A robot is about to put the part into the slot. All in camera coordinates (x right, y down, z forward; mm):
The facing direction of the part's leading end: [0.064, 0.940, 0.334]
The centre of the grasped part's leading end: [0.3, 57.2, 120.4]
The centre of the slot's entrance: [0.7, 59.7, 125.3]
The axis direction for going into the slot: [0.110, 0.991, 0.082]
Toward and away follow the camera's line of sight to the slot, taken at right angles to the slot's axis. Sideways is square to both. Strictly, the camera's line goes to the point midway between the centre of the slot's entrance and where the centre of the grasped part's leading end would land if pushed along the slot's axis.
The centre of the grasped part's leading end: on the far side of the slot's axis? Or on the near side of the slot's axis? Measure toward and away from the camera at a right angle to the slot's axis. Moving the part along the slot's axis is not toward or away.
near side
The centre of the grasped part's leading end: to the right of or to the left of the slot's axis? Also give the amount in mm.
left, 0.4 mm
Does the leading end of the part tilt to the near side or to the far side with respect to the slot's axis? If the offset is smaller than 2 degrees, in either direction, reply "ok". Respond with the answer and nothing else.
far side
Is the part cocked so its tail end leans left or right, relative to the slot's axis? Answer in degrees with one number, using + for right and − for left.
2
